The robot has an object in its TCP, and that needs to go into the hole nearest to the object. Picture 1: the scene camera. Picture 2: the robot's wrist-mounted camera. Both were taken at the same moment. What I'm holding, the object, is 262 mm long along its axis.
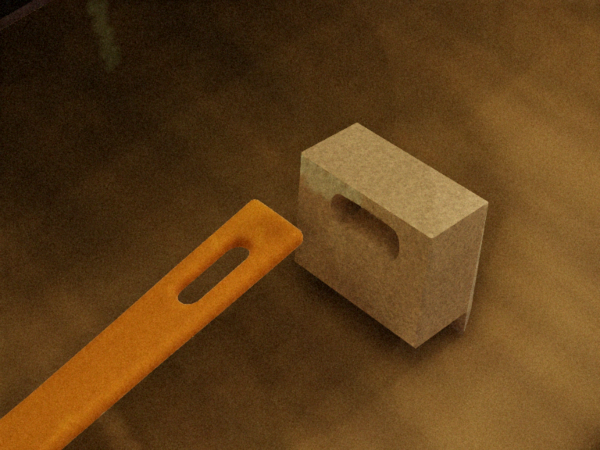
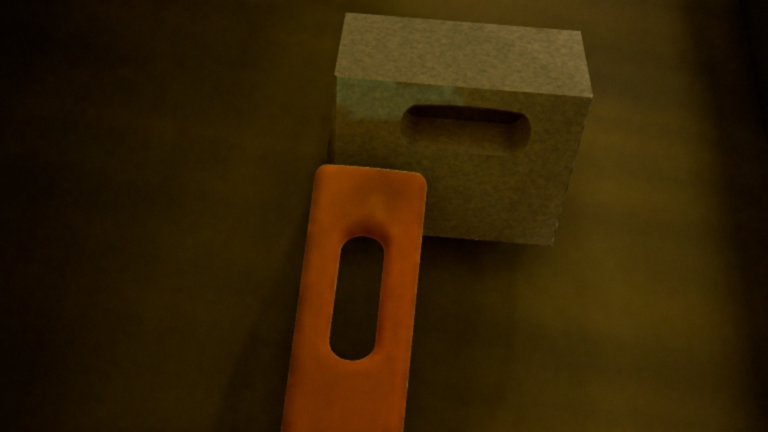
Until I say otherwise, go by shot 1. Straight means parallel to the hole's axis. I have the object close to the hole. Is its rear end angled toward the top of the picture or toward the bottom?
Bottom
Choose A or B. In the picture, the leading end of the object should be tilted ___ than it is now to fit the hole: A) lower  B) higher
A
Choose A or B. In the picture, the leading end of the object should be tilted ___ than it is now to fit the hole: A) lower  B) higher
A
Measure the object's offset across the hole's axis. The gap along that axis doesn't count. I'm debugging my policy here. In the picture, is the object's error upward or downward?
Upward
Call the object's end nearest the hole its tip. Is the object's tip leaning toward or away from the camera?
It's leaning toward the camera.
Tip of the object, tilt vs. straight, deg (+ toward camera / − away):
13°
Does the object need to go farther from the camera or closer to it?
Closer to the camera, by 12 mm.
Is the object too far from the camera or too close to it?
Too far from the camera, by 12 mm.
